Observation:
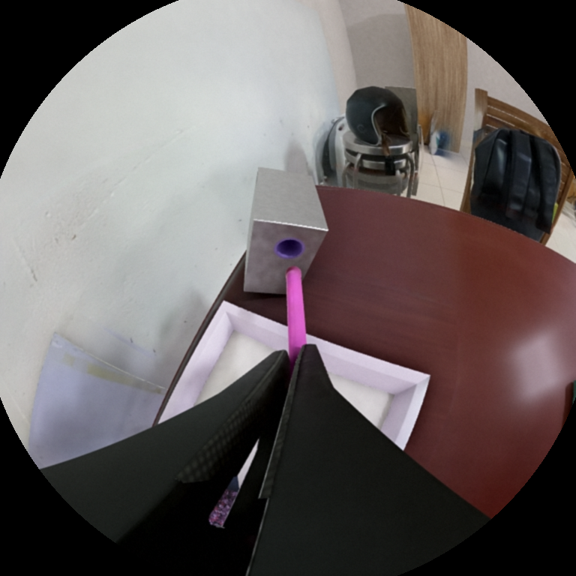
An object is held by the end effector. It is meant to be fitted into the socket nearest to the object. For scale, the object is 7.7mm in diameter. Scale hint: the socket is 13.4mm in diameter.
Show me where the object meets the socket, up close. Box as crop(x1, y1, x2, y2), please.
crop(210, 200, 350, 340)
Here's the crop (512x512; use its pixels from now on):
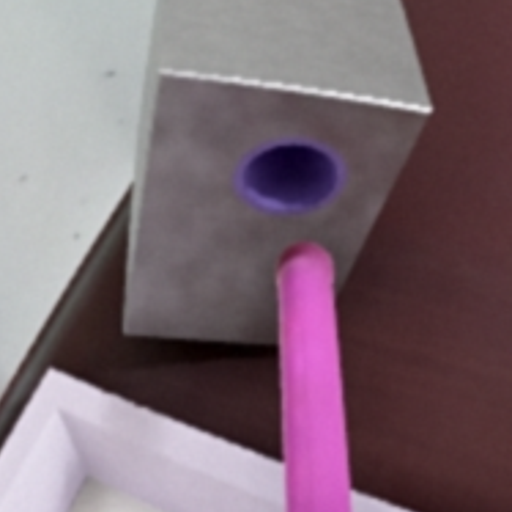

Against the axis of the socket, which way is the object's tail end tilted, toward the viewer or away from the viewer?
Toward

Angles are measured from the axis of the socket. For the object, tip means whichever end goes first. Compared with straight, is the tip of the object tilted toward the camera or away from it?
The tip is tilted 8° away from the camera.

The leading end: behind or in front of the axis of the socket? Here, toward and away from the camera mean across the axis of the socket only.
Behind

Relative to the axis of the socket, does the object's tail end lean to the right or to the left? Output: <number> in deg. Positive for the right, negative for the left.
-1

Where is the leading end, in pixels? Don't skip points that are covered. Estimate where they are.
[303, 257]

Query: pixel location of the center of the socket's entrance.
[290, 178]

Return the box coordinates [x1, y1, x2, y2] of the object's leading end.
[275, 237, 331, 276]

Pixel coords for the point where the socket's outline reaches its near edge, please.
[286, 144]

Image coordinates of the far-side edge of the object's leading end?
[305, 276]

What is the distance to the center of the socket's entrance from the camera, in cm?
11.0 cm

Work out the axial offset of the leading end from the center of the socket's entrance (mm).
10

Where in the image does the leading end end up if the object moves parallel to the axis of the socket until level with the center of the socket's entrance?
[298, 201]

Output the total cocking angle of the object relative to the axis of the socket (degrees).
8
